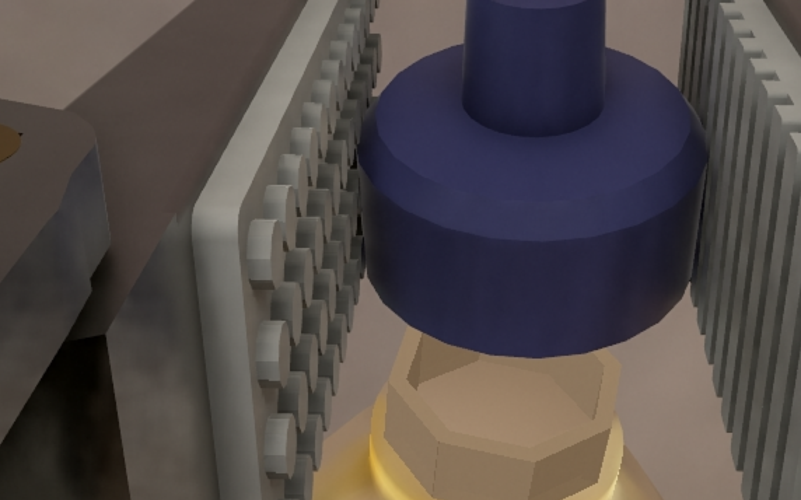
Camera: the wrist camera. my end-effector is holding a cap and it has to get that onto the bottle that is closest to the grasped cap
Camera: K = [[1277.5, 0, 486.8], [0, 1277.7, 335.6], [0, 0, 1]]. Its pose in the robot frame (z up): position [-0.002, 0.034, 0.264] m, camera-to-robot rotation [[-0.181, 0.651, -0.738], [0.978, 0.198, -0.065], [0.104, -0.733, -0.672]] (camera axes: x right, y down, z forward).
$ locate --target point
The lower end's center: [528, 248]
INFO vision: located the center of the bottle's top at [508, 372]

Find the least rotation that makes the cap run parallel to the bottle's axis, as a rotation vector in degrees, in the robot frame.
[-6, 0, 0]
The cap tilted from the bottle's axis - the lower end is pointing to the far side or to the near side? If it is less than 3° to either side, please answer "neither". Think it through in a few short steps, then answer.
Lower end at [528, 248]
20 mm back along its center line: [535, 5]
If it were straight, that would be at [566, 10]
The difference has a component of 2.0 px to the far side
At about 7.3 px/mm, that's 2.0 / 7.3 = 0.3 mm
Its rear end leans asin(0.3 / 20) = 1° that way, so its lower end points to the near side
Answer: neither
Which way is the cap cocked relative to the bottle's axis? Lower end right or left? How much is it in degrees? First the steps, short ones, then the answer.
Lower end at [528, 248]
20 mm back along its center line: [535, 5]
If it were straight, that would be at [566, 10]
The difference has a component of 31.3 px left
At about 15.24 px/mm, that's 31.3 / 15.24 = 2.1 mm
Its rear end leans asin(2.1 / 20) = 6° that way, so its lower end points right
Answer: 6° right
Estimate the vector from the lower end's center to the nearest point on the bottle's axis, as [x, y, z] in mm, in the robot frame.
[-0.1, 0.0, 0.0]
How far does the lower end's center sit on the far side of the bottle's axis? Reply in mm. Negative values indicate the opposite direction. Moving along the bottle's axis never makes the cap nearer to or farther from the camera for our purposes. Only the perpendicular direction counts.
-0.1
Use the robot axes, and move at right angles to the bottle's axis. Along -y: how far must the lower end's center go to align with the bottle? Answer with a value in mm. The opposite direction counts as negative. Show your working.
Move right ≈ 0.0 mm, along [-0.06, 1.00, 0.00]
Move to the far side ≈ 0.1 mm, along [-1.00, -0.06, 0.00]
y: 0.0 × 1.0 + 0.1 × -0.06 = 0.0 mm
Answer: 0.0
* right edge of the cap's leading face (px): [694, 261]
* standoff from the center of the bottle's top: 13.3 mm
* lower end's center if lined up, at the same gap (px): [528, 247]
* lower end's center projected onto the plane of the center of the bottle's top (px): [508, 373]
